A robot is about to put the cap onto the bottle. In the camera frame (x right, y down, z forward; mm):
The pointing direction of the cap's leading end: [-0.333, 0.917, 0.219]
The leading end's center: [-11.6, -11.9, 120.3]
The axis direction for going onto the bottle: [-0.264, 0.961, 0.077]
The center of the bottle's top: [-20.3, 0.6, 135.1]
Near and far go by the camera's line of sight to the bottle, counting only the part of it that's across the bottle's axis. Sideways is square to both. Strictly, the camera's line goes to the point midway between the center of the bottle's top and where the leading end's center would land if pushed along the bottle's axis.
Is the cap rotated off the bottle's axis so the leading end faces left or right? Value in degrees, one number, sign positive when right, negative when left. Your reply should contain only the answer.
-3

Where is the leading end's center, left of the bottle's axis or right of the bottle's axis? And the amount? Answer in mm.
right, 3.3 mm

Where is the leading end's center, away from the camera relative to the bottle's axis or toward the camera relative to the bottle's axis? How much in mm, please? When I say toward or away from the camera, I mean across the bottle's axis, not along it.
toward, 14.2 mm

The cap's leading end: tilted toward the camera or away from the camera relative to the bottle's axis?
away
